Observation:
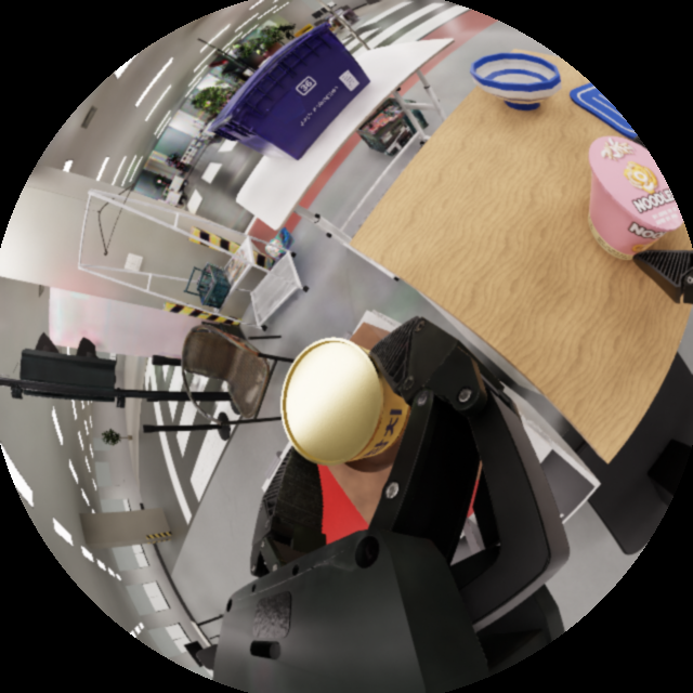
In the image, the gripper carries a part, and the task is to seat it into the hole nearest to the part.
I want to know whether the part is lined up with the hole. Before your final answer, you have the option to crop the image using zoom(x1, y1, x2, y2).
zoom(240, 260, 520, 540)
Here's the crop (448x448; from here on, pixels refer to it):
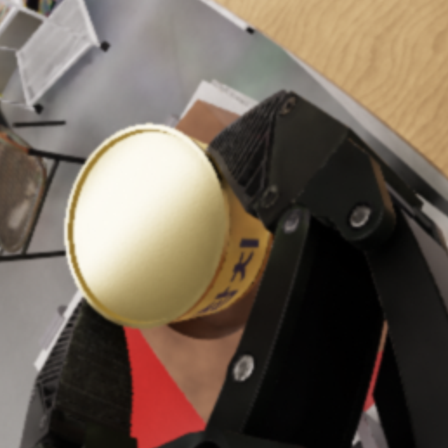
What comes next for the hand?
Tilt the part's rear end 7° toward the bottom of the picture, pivoting on its leading end. Move the part 15.1 mm toward the bottom of the picture and 9.6 mm away from the viewer. Then push it straight in.
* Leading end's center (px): (192, 231)
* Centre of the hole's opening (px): (195, 264)
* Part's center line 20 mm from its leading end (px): (165, 228)
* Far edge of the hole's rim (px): (135, 273)
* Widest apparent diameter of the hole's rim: 156 px
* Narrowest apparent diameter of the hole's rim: 134 px
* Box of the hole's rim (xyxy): [134, 184, 270, 339]
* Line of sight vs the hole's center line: 34°
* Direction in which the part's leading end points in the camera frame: [0.58, 0.24, 0.78]
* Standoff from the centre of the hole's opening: 11.7 mm
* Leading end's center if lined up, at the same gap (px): (181, 267)
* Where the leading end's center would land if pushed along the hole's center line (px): (206, 229)
